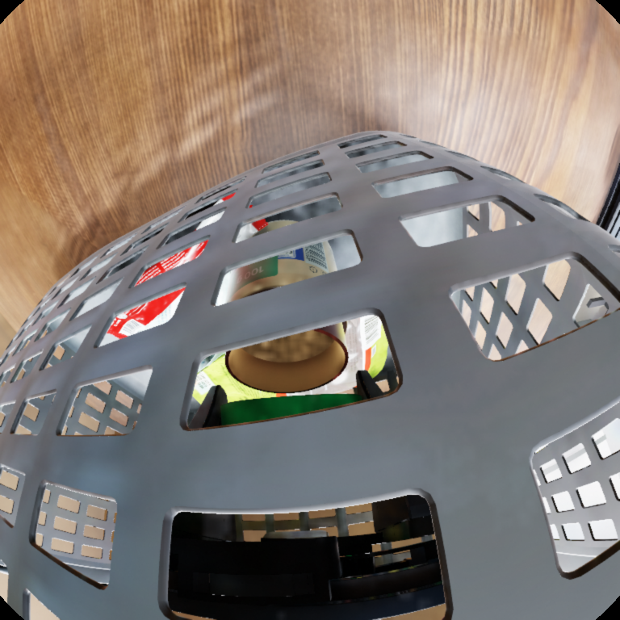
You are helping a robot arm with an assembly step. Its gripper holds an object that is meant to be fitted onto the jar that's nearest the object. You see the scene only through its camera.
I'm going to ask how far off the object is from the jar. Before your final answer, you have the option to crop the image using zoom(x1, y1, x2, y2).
zoom(170, 230, 430, 490)
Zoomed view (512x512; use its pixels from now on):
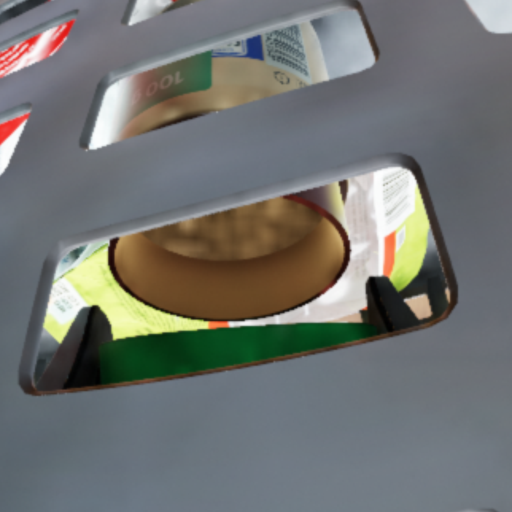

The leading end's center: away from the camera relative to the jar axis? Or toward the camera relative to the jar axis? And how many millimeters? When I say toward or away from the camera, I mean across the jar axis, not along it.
8.9 mm away

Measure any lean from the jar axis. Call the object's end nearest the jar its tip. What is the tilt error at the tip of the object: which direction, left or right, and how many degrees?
Left, 2°

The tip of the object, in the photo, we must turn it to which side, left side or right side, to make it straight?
right

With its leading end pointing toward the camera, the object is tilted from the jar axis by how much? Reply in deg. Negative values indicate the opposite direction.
20
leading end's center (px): [238, 342]
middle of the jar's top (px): [229, 266]
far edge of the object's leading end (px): [237, 352]
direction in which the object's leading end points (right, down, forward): [-0.09, -0.91, 0.40]
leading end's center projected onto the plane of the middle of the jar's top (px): [235, 285]
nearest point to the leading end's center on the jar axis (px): [232, 326]
